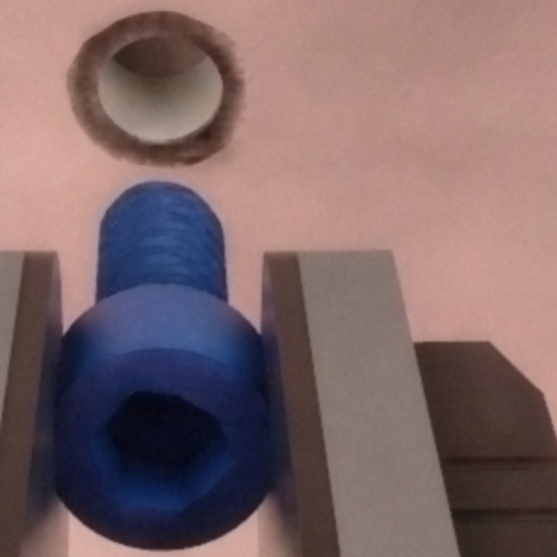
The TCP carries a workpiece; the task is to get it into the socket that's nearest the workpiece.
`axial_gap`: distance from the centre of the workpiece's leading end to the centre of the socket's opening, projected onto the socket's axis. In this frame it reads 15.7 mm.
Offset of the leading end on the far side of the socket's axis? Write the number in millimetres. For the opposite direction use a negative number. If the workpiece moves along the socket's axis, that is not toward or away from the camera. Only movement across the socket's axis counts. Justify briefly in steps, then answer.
Leading end at (161, 238), socket at (159, 91)
Gap along the axis ≈ 15.7 mm
Pushed straight in, it lands at (159, 116)
Its miss has a component of 24.4 px farther from the camera
Scale that way ≈ 12.29 px/mm
Offset = 24.4 / 12.29 = 2.0 mm
Answer: 2.0
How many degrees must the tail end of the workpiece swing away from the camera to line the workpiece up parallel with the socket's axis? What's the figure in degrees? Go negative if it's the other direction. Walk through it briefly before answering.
If it were straight, the workpiece would be seen about 34° from end-on
It's seen about 24° from end-on
Its tail end leans 34 - 24 = 10° closer to the camera, so its leading end points farther from the camera
Answer: 10
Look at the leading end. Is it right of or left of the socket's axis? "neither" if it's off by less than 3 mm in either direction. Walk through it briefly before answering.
Leading end at (161, 238), socket at (159, 91)
Gap along the axis ≈ 15.7 mm
Pushed straight in, it lands at (159, 116)
Its miss has a component of 0.5 px left
Scale that way ≈ 14.12 px/mm
Offset = 0.5 / 14.12 = 0.0 mm
Answer: neither
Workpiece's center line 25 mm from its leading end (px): (161, 425)
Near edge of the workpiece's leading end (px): (160, 180)
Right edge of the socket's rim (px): (223, 90)
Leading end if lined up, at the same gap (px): (161, 212)
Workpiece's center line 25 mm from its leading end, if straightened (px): (164, 489)
